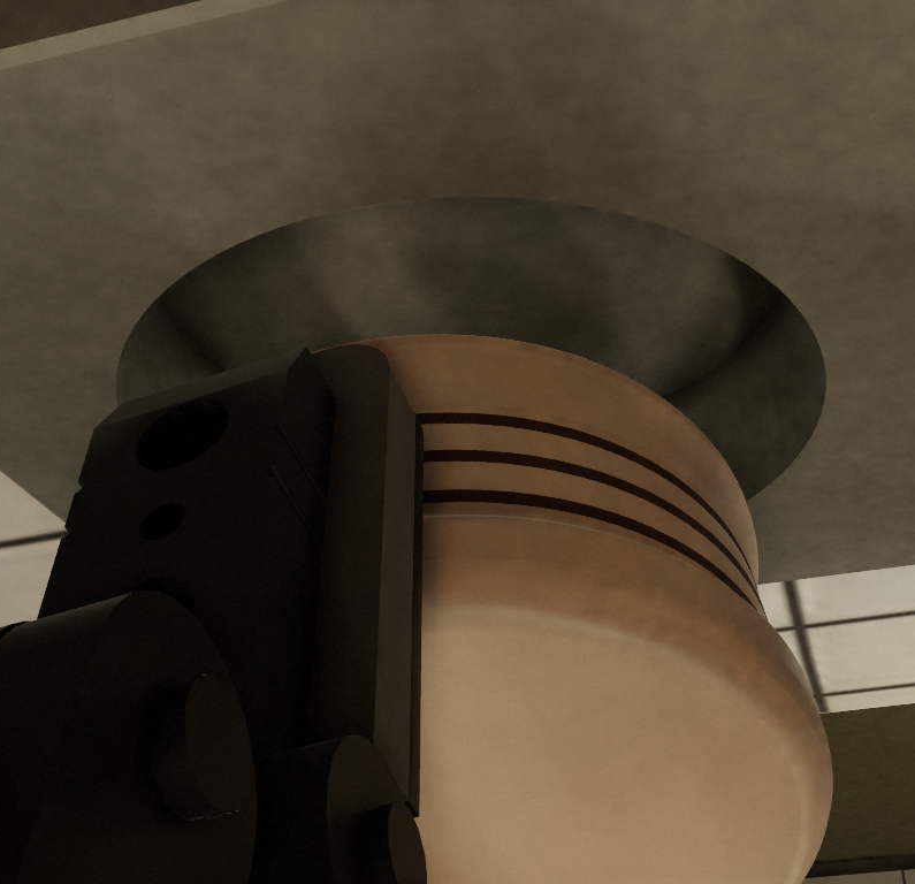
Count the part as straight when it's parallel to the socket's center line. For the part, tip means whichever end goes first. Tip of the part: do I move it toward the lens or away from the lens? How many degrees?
Toward the lens, 20.3°
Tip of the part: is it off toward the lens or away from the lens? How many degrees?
Away from the lens, 20.3°
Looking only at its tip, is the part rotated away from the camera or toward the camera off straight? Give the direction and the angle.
Away from the camera, 20.3°
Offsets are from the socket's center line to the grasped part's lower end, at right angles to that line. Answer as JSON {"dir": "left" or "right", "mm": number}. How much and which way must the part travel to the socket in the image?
{"dir": "right", "mm": 4.3}
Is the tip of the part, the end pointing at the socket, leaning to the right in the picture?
No
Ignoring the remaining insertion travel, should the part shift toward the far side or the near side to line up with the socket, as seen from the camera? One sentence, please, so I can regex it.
It should shift toward the near side.
